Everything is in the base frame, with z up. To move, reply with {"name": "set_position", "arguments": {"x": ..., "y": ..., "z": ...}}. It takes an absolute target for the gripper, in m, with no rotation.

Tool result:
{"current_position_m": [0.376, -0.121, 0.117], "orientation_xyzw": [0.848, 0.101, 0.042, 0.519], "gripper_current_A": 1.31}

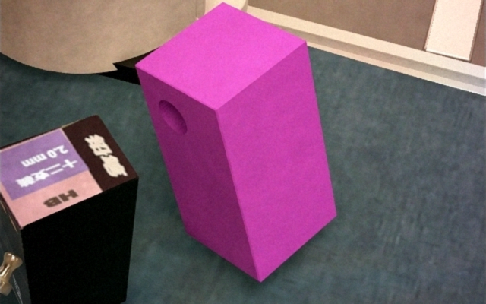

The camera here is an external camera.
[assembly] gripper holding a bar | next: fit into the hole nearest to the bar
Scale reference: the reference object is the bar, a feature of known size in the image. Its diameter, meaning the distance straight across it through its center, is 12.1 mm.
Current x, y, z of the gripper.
[0.376, -0.121, 0.117]

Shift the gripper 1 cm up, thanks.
{"name": "set_position", "arguments": {"x": 0.376, "y": -0.121, "z": 0.127}}
